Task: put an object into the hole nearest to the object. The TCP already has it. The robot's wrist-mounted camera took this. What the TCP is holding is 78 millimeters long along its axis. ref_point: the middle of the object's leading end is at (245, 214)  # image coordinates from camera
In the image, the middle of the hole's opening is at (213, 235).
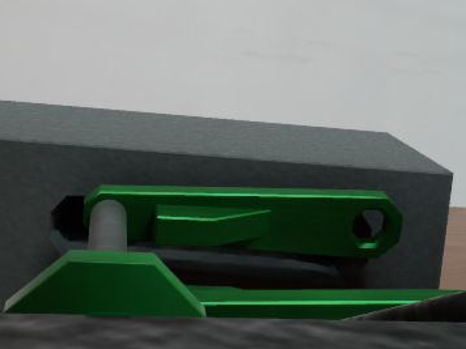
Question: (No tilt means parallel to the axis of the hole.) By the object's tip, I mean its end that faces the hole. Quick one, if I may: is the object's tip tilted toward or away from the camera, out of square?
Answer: Toward
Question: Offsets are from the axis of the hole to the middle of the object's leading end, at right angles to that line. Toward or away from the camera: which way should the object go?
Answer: Away from the camera
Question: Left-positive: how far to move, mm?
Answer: 7.9 mm
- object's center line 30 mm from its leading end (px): (273, 288)
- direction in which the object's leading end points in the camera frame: [-0.15, -0.22, 0.96]
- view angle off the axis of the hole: 18.8 degrees
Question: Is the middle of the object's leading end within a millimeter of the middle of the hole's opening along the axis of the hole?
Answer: no
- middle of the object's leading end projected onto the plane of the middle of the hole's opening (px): (240, 202)
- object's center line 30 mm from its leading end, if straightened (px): (265, 265)
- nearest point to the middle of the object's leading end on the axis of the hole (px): (217, 250)
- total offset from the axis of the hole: 9.6 mm
